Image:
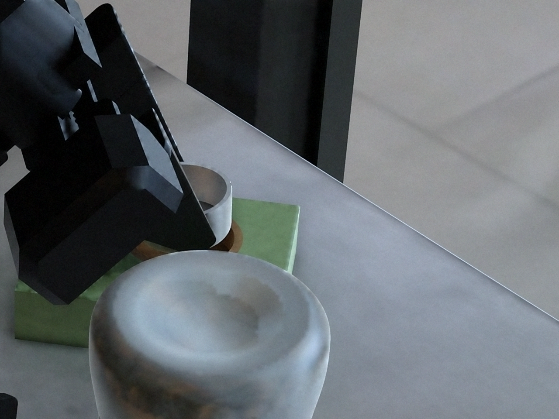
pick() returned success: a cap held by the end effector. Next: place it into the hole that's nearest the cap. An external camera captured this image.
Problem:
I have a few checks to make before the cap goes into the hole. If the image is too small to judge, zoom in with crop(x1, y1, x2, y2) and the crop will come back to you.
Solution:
crop(80, 110, 300, 330)
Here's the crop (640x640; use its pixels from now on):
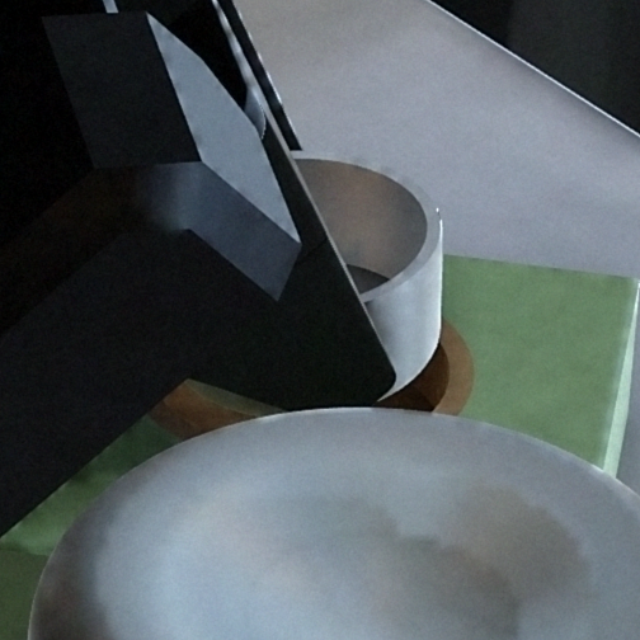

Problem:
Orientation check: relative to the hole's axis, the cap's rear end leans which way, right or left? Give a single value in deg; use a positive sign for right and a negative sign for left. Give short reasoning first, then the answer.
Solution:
Leading end at [301, 342]
10 mm back along its center line: [298, 285]
If it were straight, that would be at [304, 283]
The difference has a component of 6.3 px left
At about 7.28 px/mm, that's 6.3 / 7.28 = 0.9 mm
Its rear end leans asin(0.9 / 10) = 5° that way, so its leading end points right
Answer: -5

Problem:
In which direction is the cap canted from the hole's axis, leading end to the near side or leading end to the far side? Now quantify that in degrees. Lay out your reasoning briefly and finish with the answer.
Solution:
If it were straight, the cap would be seen about 54° from end-on
It's seen about 53° from end-on
Its rear end leans 54 - 53 = 1° to the near side, so its leading end points to the far side
Answer: far side, 1°

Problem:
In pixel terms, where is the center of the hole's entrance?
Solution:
[298, 365]

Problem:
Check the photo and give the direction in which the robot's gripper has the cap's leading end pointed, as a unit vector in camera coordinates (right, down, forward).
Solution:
[0.02, 0.80, 0.60]

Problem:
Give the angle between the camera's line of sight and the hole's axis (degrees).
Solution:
54°

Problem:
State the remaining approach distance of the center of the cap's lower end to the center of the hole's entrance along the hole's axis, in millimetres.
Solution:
4.0 mm

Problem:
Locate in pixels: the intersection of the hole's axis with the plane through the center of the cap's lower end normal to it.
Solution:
[300, 341]

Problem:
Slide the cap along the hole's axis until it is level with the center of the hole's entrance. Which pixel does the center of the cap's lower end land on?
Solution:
[300, 366]
